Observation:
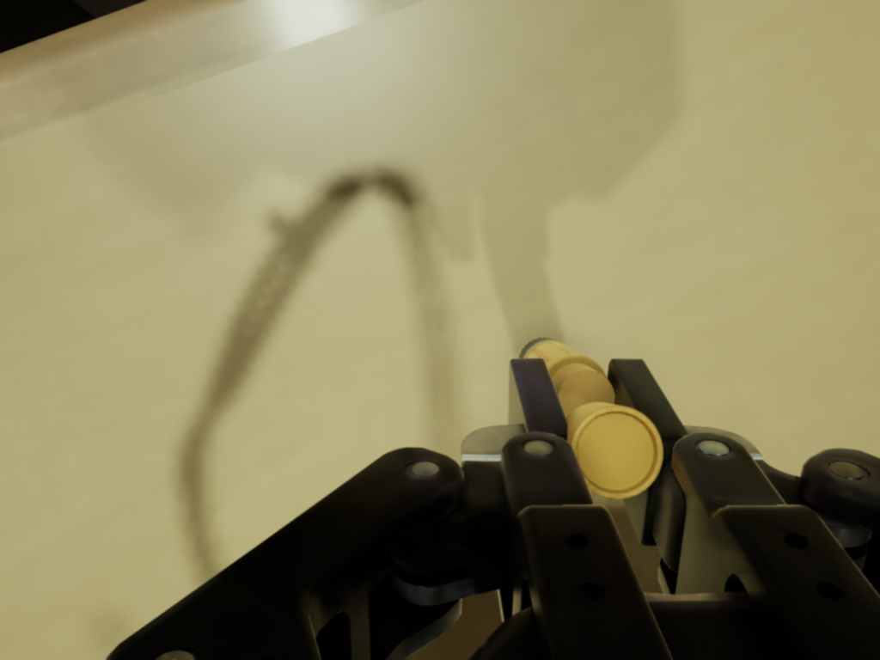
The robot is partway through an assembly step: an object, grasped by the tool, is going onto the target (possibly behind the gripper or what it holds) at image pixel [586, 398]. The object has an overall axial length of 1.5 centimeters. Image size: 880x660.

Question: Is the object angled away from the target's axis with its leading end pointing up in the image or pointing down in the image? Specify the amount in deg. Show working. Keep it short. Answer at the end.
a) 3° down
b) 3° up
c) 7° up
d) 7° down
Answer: Leading end at [598, 444]
10 mm back along its center line: [610, 449]
If it were straight, that would be at [610, 456]
The difference has a component of 7.1 px up in the image
At about 5.8 px/mm, that's 7.1 / 5.8 = 1.2 mm
Its back end leans asin(1.2 / 10) = 7° that way, so its leading end points down in the image
Final answer: d
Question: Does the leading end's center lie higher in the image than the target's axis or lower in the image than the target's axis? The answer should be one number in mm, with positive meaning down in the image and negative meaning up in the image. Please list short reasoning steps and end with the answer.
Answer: Leading end at [598, 444], target at [586, 398]
Gap along the axis ≈ 16.9 mm
Pushed straight on, it lands at [581, 426]
Its miss has a component of 28.0 px down in the image
Scale that way ≈ 4.85 px/mm
Offset = 28.0 / 4.85 = 5.8 mm
Final answer: 5.8
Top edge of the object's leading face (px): [597, 401]
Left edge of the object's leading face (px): [556, 444]
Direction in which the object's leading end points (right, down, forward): [-0.01, 0.05, 1.00]
